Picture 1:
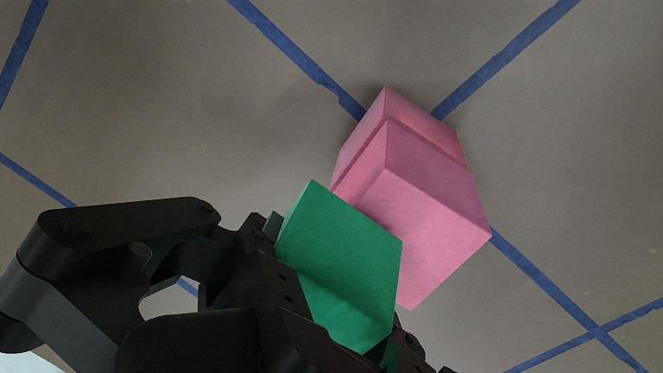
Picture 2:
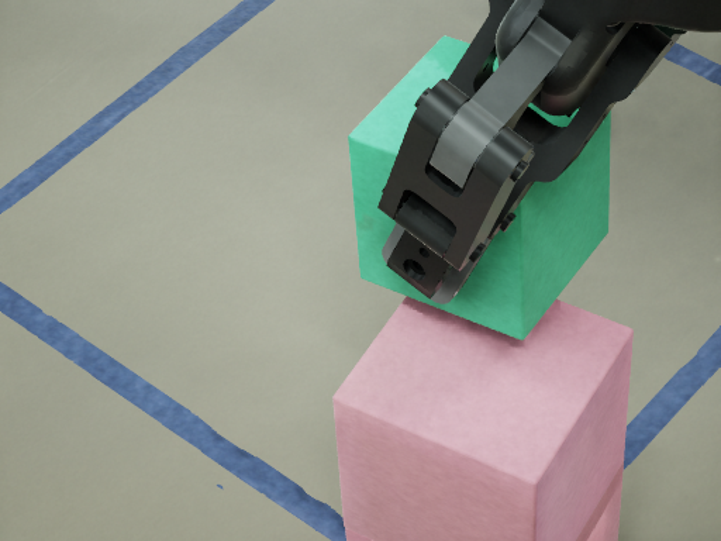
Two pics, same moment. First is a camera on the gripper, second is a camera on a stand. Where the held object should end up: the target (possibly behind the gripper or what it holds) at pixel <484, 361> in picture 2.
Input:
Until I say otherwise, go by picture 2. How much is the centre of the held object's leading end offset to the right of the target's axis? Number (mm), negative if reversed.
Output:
0.2
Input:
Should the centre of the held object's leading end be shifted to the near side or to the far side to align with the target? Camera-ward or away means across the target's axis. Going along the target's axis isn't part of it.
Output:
near side
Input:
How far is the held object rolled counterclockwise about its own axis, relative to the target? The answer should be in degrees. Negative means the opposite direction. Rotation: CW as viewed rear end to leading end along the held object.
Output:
-2
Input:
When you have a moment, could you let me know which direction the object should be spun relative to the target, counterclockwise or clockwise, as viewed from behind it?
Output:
Counterclockwise
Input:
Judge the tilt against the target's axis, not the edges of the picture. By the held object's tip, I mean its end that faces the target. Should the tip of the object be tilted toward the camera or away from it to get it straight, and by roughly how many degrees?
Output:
Away from the camera, 5°
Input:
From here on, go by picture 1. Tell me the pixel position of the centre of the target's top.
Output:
[399, 247]
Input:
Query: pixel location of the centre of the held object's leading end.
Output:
[327, 244]
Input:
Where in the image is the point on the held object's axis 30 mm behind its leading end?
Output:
[309, 291]
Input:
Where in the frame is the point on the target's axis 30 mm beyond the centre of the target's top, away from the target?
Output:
[399, 294]
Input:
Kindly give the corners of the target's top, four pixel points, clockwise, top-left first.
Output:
[384, 167], [494, 236], [411, 312], [313, 257]
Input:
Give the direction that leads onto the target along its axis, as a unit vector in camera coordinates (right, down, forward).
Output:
[0.14, -0.49, 0.86]
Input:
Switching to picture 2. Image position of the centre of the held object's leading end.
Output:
[485, 255]
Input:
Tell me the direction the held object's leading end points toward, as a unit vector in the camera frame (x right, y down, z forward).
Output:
[0.06, 0.73, 0.68]
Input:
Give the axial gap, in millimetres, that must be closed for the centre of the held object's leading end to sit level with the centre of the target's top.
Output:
5.4 mm
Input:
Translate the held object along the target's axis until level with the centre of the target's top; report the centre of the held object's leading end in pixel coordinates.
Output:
[485, 269]
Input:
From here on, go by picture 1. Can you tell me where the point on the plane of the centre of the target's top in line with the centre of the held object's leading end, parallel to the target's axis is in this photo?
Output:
[329, 237]
